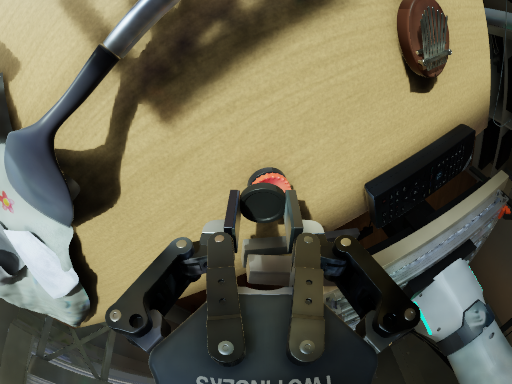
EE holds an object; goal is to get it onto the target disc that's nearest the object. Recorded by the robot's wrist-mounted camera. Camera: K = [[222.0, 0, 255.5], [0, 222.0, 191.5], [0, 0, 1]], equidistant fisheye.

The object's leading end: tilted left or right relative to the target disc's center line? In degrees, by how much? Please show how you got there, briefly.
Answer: Leading end at (263, 200)
10 mm back along its center line: (263, 211)
If it were straight, that would be at (266, 210)
The difference has a component of 3.2 px left
At about 1.55 px/mm, that's 3.2 / 1.55 = 2.1 mm
Its rear end leans asin(2.1 / 10) = 12° that way, so its leading end points right
Answer: Right, 12°
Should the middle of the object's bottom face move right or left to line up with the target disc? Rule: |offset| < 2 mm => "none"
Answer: Right
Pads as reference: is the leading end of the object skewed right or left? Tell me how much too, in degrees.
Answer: 0°
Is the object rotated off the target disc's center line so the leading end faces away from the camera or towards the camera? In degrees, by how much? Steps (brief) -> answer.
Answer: Leading end at (263, 200)
10 mm back along its center line: (263, 211)
If it were straight, that would be at (266, 210)
The difference has a component of 0.1 px away from the camera
At about 1.13 px/mm, that's 0.1 / 1.13 = 0.1 mm
Its rear end leans asin(0.1 / 10) = 1° that way, so its leading end points towards the camera
Answer: Towards, 1°
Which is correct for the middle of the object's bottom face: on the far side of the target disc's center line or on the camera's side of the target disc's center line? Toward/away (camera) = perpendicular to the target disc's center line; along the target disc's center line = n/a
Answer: Camera's side
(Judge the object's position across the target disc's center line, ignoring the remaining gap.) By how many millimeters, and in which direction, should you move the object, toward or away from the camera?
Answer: 9.3 mm away from the camera
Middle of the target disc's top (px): (271, 194)
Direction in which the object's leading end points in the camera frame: [0.02, -0.65, 0.76]
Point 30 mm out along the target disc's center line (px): (281, 222)
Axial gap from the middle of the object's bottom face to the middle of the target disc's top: 14.0 mm
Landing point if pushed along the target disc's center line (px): (259, 188)
